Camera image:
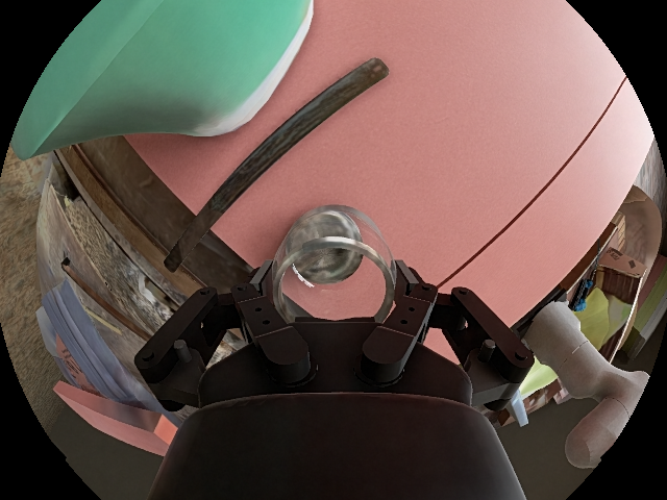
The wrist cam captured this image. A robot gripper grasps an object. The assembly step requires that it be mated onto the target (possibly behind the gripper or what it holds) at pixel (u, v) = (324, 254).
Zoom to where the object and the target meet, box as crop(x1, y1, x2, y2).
crop(240, 170, 410, 340)
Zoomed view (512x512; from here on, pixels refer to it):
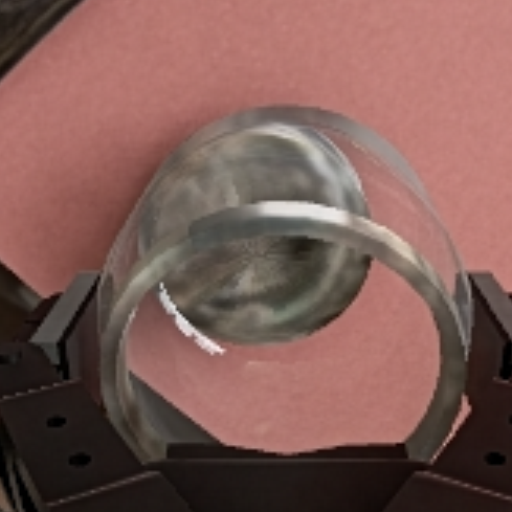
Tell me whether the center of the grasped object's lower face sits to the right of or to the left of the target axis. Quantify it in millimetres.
8.5 mm right
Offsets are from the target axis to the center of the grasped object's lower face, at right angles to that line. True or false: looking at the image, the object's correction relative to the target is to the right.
False
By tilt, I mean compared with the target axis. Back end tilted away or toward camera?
toward
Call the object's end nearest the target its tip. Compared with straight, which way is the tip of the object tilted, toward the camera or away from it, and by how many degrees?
Away from the camera, 3°
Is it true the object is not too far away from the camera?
Yes
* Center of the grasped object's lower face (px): (286, 249)
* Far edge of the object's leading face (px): (283, 368)
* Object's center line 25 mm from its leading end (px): (284, 293)
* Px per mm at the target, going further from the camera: 3.1
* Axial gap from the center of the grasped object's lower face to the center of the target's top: 19.8 mm
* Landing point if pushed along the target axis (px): (284, 218)
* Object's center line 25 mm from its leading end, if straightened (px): (287, 299)
